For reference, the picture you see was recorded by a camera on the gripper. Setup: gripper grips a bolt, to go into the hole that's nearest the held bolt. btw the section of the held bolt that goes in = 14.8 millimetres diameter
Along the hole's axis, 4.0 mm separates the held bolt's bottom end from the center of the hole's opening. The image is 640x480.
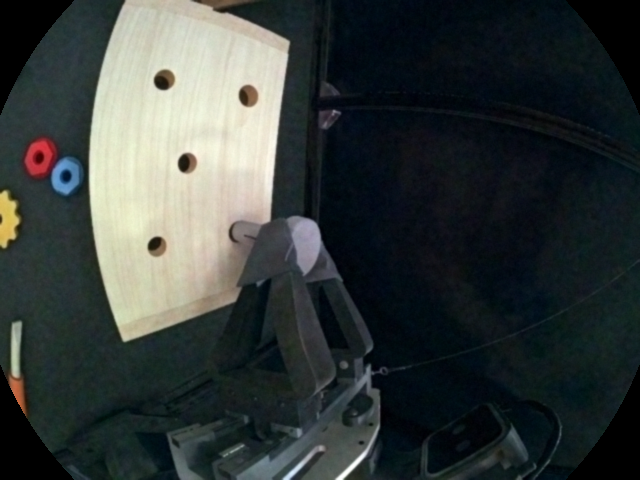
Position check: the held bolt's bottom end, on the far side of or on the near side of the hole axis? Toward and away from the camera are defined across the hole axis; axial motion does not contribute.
Near side
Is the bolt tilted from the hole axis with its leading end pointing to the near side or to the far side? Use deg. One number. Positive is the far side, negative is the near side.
-5
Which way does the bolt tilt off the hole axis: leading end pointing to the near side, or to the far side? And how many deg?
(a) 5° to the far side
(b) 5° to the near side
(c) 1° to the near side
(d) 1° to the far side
b
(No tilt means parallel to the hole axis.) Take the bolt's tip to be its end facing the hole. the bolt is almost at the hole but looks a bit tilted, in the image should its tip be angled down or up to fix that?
its tip should be angled up.
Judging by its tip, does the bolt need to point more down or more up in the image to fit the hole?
up
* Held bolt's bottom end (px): [240, 230]
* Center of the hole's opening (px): [237, 231]
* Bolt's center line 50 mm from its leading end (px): [298, 247]
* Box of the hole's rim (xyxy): [228, 221, 246, 242]
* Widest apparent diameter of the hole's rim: 22 px
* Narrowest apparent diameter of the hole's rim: 17 px
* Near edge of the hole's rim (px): [229, 228]
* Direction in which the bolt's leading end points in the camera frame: [-0.85, -0.21, 0.48]
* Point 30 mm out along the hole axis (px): [264, 243]
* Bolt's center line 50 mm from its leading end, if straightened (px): [291, 252]
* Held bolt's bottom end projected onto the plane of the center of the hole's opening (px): [236, 229]
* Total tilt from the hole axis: 7°
